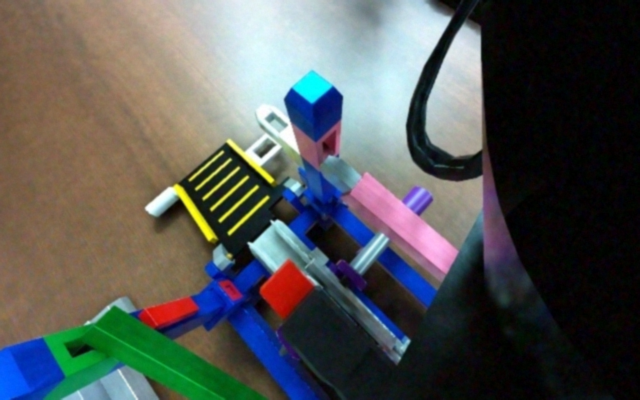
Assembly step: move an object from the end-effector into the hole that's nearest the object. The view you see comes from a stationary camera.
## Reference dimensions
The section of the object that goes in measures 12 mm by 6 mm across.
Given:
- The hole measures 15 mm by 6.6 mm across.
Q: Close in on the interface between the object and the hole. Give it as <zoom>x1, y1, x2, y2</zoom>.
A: <zoom>250, 80, 430, 260</zoom>
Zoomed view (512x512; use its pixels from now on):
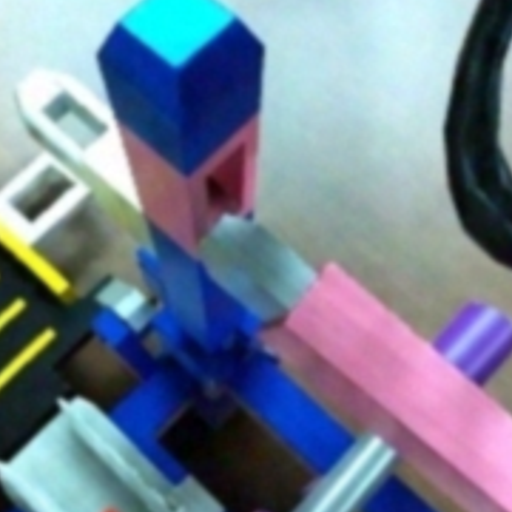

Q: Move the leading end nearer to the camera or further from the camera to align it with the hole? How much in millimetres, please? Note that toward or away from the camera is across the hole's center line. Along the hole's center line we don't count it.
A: further, 2.0 mm

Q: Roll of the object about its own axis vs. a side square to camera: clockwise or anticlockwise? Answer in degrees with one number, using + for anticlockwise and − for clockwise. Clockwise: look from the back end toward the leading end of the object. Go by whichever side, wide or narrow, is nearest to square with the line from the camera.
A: -17

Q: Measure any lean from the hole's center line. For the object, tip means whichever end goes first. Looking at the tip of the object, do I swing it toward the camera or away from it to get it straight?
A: Away

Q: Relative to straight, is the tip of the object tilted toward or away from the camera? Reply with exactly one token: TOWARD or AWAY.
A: TOWARD
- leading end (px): (208, 231)
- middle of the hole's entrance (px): (225, 194)
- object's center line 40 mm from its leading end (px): (441, 428)
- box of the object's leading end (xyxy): [191, 207, 228, 253]
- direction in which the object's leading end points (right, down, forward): [-0.77, -0.63, -0.09]
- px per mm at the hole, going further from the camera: 2.6
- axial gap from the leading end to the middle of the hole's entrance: 2.2 mm
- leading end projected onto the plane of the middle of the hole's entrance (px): (196, 221)
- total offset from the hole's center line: 5.3 mm
